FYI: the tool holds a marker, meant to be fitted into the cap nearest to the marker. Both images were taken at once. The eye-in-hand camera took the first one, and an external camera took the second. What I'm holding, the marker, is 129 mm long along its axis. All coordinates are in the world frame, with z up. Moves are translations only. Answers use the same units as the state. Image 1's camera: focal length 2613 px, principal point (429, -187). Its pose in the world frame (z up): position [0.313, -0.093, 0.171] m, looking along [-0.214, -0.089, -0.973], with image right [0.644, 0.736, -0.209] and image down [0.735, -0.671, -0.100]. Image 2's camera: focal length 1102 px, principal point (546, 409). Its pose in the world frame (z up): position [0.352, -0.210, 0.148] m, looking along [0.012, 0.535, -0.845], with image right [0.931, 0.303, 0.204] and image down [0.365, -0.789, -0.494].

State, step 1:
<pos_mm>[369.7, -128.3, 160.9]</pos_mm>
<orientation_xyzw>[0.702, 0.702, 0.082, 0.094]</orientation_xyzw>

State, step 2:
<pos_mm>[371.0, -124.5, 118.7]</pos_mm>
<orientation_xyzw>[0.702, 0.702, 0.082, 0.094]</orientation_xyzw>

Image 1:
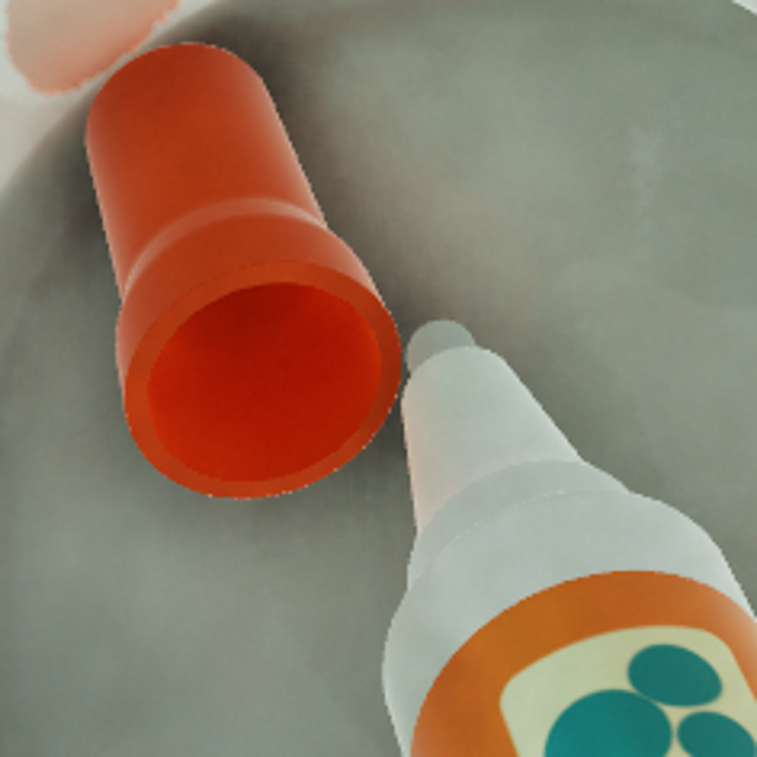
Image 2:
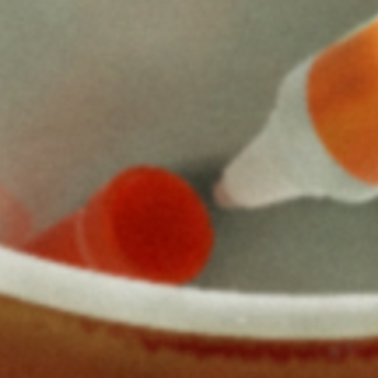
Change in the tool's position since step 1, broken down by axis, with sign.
[1.3, 3.8, -42.2]
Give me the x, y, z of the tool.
[371.0, -124.5, 118.7]
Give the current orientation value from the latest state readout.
[0.702, 0.702, 0.082, 0.094]
